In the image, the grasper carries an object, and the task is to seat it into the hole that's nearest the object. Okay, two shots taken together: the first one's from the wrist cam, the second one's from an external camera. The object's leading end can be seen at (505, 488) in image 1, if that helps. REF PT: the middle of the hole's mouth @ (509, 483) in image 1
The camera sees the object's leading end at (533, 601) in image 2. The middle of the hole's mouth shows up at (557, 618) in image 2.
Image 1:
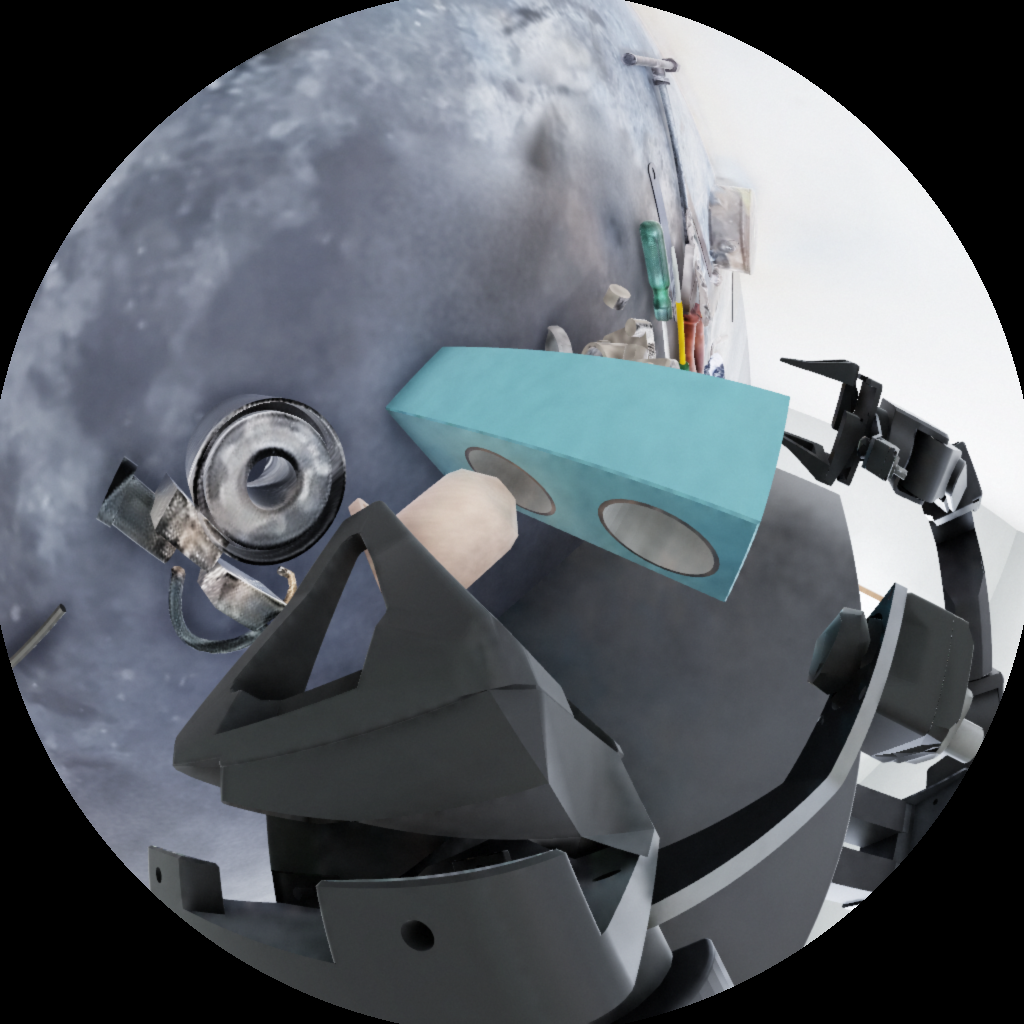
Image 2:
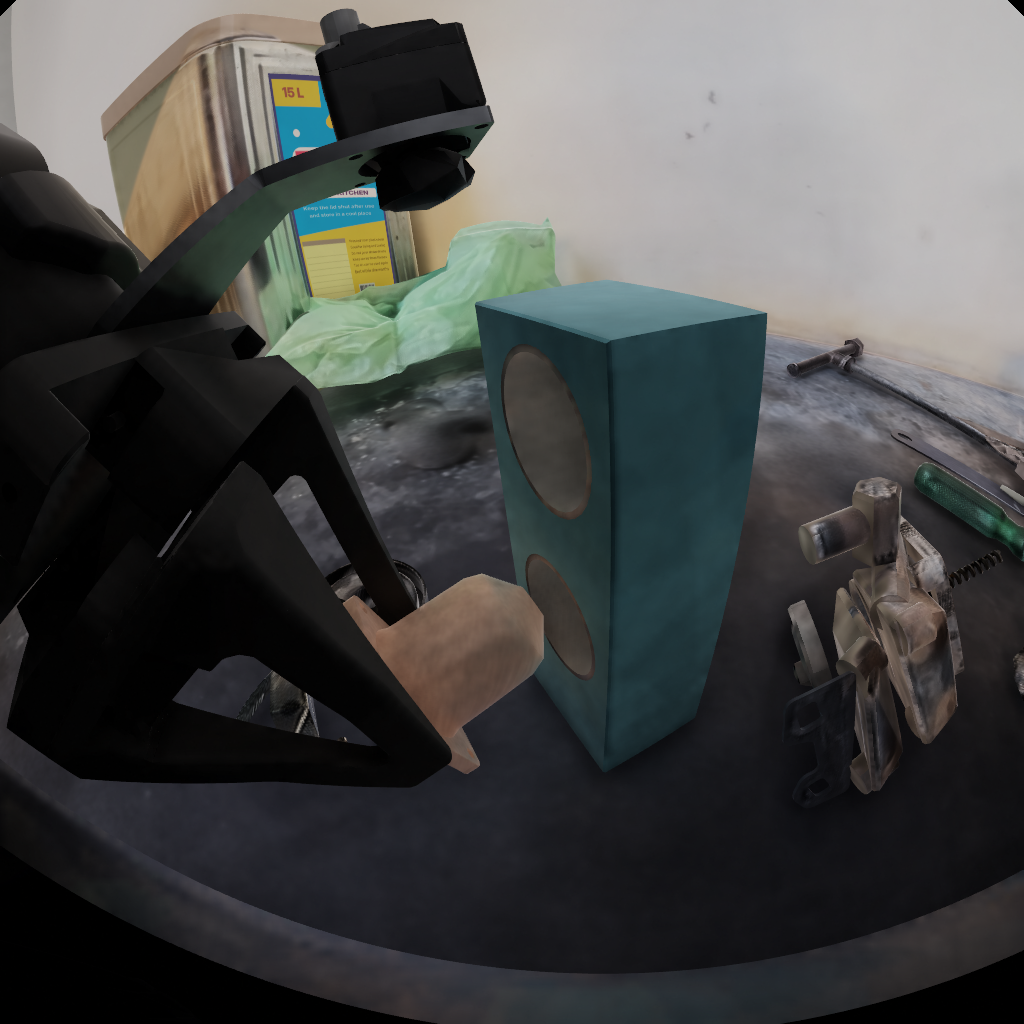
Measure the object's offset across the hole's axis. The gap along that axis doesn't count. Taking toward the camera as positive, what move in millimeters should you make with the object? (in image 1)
-6.6 mm
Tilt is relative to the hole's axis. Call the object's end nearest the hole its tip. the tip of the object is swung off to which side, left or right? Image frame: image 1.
right
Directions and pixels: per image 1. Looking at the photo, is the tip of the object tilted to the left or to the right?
To the right.
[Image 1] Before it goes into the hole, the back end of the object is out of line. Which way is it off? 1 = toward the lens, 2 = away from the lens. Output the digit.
2
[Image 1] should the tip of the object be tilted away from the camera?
yes
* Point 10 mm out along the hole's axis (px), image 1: (492, 506)
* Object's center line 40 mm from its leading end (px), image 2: (409, 687)
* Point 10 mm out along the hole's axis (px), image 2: (523, 633)
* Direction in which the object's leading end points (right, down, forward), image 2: [0.81, -0.58, 0.10]
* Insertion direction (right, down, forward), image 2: [0.89, -0.33, 0.30]
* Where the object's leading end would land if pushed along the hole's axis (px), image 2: (547, 595)
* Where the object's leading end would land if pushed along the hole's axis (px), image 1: (513, 478)
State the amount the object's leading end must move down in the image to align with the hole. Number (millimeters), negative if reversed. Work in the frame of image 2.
6.6
